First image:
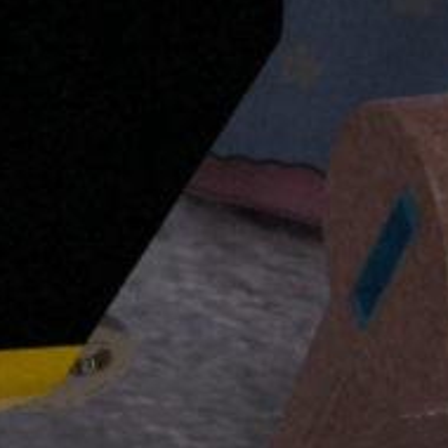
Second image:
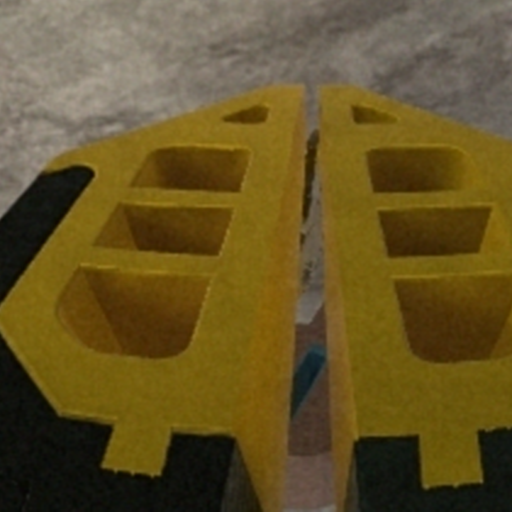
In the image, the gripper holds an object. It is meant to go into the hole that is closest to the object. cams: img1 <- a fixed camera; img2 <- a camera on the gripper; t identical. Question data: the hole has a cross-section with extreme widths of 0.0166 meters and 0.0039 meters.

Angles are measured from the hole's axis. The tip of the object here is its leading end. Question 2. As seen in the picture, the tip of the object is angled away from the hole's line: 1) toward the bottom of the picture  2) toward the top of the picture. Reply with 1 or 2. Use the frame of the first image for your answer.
2
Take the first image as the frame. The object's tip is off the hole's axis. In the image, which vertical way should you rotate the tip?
Down
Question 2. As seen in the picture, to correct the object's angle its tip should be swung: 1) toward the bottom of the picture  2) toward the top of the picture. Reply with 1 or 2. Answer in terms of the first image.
1
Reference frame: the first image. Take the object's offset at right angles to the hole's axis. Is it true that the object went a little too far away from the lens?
Yes
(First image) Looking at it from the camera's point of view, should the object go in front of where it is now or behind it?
front
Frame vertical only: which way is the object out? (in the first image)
Toward the bottom
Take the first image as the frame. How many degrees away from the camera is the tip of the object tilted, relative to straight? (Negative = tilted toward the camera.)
-13°
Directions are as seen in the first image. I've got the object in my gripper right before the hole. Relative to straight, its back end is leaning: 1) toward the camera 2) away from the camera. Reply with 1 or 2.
2
